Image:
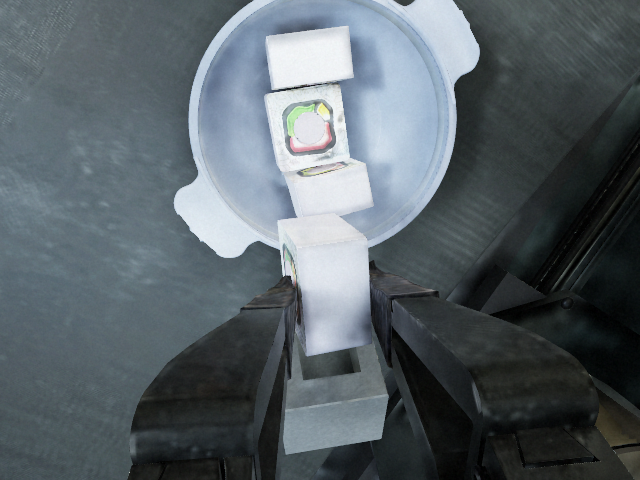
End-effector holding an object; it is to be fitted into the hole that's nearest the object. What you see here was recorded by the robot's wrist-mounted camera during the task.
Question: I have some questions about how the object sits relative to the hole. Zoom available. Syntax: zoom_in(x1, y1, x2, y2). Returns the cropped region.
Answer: zoom_in(130, 100, 510, 480)
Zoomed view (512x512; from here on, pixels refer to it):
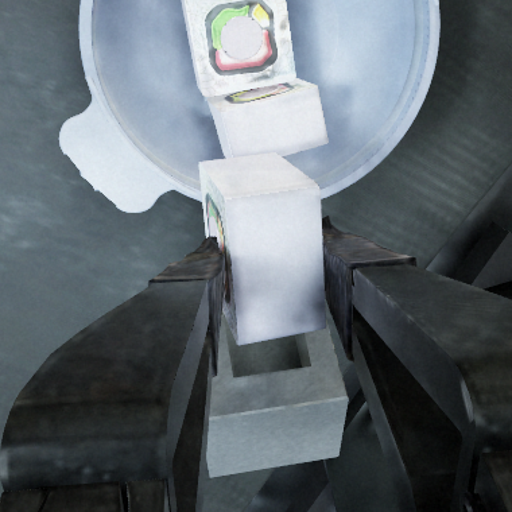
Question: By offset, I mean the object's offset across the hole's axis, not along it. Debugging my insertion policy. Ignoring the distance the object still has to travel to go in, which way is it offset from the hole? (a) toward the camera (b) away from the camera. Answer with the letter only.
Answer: a
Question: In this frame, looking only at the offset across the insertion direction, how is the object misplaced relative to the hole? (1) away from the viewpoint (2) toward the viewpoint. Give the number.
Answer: 2
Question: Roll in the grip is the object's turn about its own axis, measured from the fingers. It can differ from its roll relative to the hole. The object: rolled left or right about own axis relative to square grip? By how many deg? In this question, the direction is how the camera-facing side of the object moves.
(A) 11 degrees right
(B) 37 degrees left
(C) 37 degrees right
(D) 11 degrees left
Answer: A
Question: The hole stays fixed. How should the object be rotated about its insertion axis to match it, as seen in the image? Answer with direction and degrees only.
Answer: clockwise 7 degrees
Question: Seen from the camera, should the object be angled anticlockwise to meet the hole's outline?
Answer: No
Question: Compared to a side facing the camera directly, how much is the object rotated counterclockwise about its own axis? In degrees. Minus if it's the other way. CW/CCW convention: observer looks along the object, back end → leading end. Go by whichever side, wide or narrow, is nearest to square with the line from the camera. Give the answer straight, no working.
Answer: +13
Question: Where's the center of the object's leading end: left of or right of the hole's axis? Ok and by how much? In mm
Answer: Right, 0.4 mm
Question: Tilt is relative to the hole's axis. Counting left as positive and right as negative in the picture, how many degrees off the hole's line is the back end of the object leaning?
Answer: 3°
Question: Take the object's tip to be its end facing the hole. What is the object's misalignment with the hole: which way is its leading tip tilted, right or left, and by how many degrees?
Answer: Right, 3 degrees
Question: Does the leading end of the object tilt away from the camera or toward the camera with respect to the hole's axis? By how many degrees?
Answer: Toward, 27 degrees
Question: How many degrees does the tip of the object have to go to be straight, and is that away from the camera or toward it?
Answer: 27°, away from the camera
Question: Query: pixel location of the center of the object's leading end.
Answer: (263, 304)
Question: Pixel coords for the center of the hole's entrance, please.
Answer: (262, 315)
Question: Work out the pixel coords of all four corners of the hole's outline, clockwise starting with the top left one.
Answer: (217, 272), (287, 262), (312, 366), (232, 378)
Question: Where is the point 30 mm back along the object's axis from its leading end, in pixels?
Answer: (254, 198)
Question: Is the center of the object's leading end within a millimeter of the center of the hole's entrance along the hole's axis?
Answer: No
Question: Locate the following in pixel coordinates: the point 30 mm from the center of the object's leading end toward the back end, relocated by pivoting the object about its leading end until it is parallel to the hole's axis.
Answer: (261, 228)
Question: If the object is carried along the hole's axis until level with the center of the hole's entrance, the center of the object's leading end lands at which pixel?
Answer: (264, 367)
